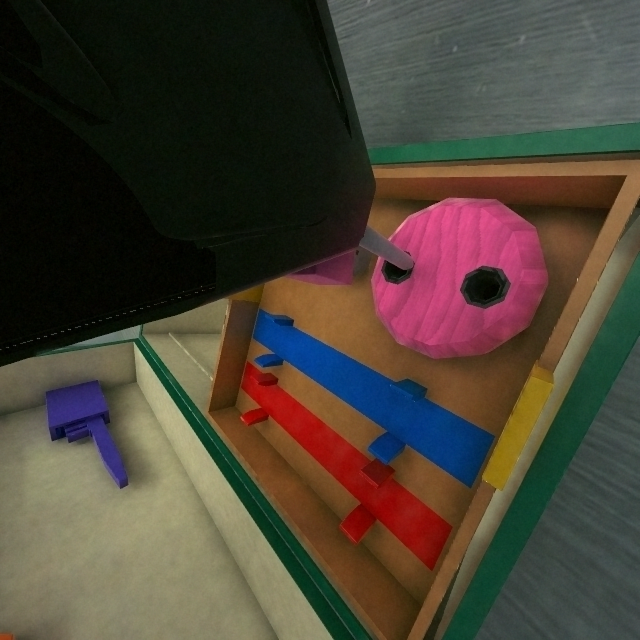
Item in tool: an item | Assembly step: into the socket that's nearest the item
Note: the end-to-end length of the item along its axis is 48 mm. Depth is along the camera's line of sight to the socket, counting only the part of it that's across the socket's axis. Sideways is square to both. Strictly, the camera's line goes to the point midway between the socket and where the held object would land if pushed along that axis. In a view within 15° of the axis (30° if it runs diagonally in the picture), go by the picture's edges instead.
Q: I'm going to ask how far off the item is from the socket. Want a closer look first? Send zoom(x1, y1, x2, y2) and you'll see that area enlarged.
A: zoom(330, 190, 460, 320)
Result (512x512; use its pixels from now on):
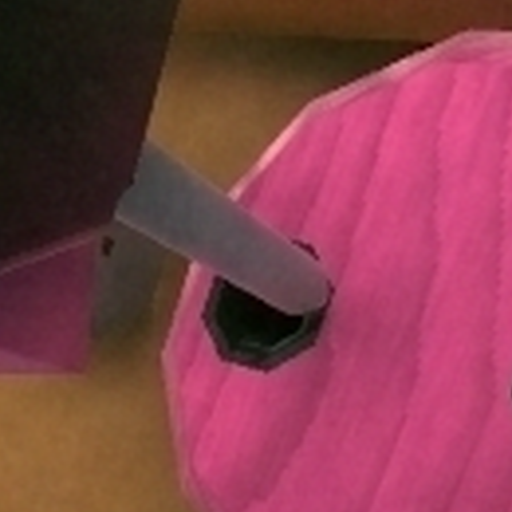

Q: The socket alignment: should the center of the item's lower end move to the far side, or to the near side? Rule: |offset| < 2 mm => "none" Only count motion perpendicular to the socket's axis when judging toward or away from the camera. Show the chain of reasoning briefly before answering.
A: Leading end at [317, 297], socket at [264, 303]
Gap along the axis ≈ 1.7 mm
Pushed straight in, it lands at [326, 301]
Its miss has a component of 54.0 px to the near side
Scale that way ≈ 12.11 px/mm
Offset = 54.0 / 12.11 = 4.5 mm
Answer: far side

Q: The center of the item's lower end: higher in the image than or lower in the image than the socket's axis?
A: higher

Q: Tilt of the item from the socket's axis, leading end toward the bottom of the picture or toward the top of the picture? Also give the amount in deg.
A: down, 2°

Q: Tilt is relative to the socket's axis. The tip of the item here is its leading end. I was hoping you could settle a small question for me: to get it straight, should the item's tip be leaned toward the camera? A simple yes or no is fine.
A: Yes

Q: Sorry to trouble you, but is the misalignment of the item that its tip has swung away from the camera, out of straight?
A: Yes

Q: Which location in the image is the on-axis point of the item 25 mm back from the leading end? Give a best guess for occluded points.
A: [169, 202]

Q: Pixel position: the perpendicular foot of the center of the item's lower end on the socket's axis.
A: [254, 299]
